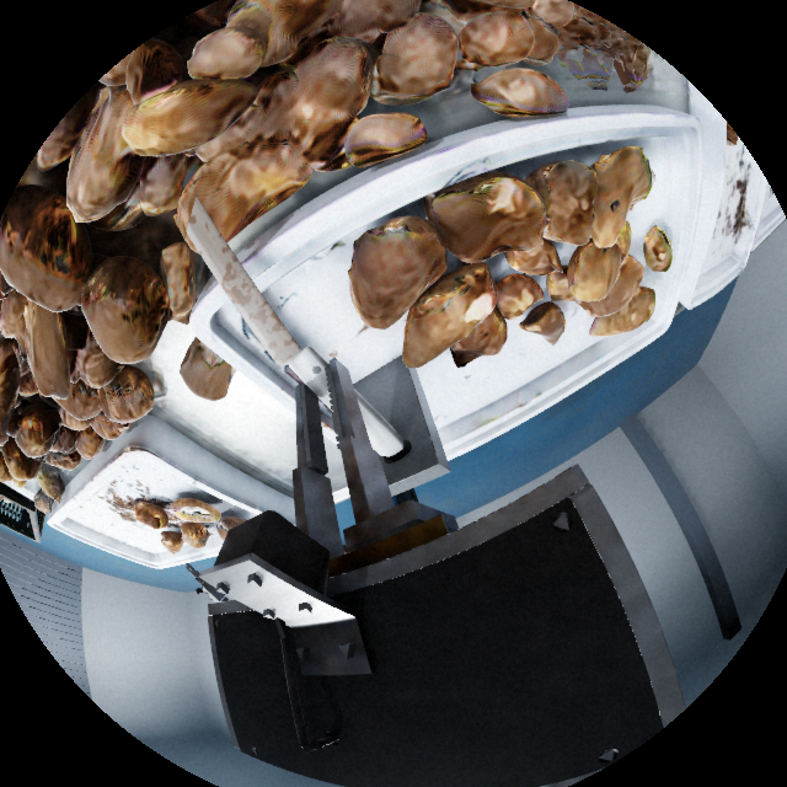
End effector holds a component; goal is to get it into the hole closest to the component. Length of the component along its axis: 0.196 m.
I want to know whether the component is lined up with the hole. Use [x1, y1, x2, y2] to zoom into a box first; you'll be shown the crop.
[330, 370, 460, 500]
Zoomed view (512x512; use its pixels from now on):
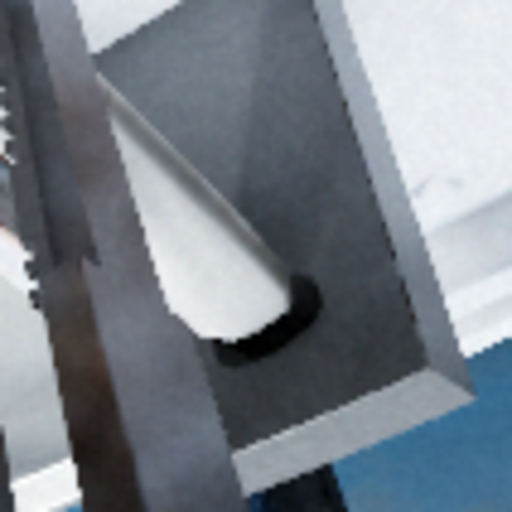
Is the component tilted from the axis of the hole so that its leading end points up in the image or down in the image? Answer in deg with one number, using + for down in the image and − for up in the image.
10.6
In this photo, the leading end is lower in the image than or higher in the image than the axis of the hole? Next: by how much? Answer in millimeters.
0.1 mm lower
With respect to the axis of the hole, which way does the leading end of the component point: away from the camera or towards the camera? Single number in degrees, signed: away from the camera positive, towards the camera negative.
-11.3
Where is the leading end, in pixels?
(261, 319)
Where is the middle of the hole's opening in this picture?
(266, 321)
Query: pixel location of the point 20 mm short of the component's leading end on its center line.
(197, 257)
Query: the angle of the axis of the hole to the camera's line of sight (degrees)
36.0
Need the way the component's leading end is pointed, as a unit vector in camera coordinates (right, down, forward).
[0.54, 0.64, 0.55]
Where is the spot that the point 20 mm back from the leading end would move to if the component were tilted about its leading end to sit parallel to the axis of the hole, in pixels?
(199, 283)
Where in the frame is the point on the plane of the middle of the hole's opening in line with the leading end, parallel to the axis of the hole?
(266, 322)
